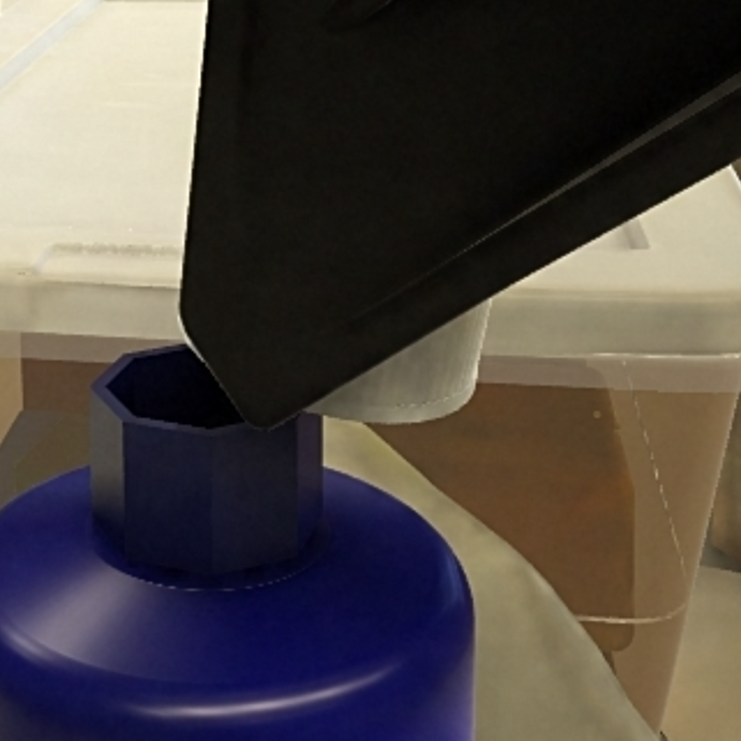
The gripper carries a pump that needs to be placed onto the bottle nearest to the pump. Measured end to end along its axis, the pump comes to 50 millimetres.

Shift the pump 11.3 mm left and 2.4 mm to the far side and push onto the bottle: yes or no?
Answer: No. Swing the pump's top 11 degrees left and 3 degrees to the far side, pivoting on its leading end. Then make that move, and guide it straight on.
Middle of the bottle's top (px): (205, 385)
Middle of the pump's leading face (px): (324, 347)
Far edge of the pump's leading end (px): (320, 287)
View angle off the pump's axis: 66 degrees
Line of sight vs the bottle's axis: 67 degrees
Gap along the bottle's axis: 5.0 mm
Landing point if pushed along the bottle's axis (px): (325, 398)
